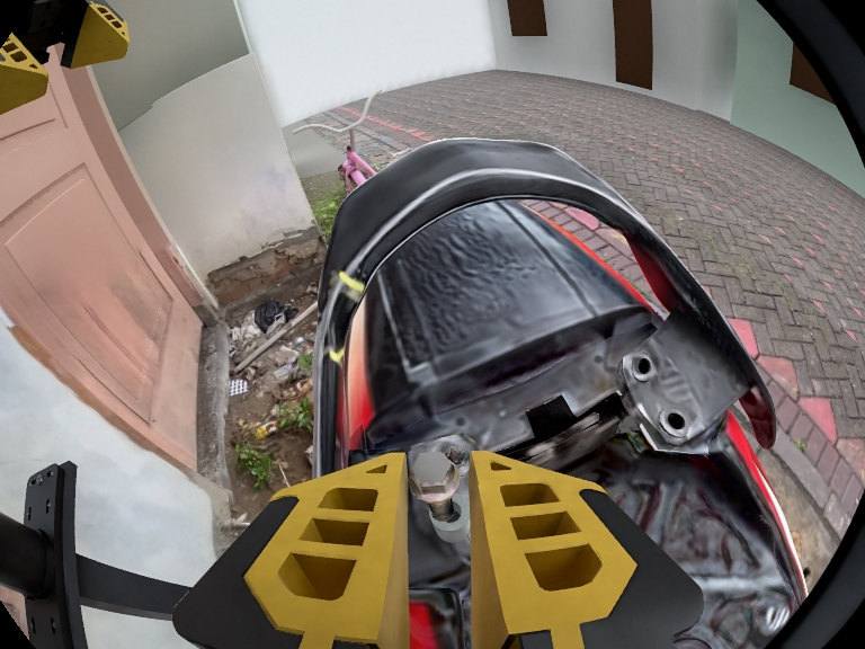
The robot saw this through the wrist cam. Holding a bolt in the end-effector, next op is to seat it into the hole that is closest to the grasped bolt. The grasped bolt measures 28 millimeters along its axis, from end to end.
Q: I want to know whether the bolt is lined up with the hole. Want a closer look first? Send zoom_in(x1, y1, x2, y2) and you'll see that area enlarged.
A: zoom_in(360, 440, 490, 570)
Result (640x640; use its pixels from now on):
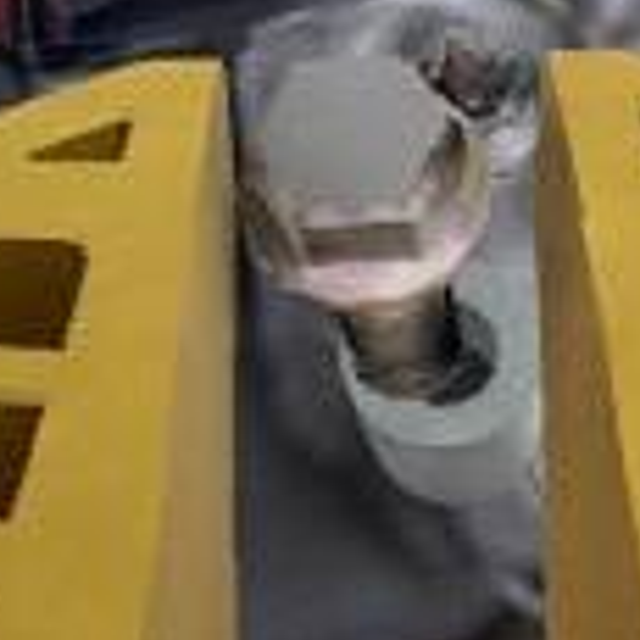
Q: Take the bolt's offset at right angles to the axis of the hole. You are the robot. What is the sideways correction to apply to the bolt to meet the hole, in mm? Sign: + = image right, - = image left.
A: +1.4 mm
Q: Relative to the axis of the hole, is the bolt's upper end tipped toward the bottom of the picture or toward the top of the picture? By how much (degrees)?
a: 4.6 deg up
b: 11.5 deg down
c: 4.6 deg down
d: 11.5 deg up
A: d
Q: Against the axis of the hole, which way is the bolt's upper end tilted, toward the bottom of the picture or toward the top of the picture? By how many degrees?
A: 11.5 deg up
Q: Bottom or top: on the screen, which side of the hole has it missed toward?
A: bottom
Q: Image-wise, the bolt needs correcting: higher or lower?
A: Higher
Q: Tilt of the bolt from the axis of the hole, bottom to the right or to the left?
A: Right
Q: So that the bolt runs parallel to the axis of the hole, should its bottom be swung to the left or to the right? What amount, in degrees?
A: 2.1 deg left
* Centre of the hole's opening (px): (442, 350)
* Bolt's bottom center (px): (407, 356)
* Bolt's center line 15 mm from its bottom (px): (382, 250)
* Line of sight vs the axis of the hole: 12.8 deg
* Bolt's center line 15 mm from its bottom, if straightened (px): (392, 299)
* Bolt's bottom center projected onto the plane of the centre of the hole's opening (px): (423, 413)
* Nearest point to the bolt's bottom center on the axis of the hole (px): (430, 282)
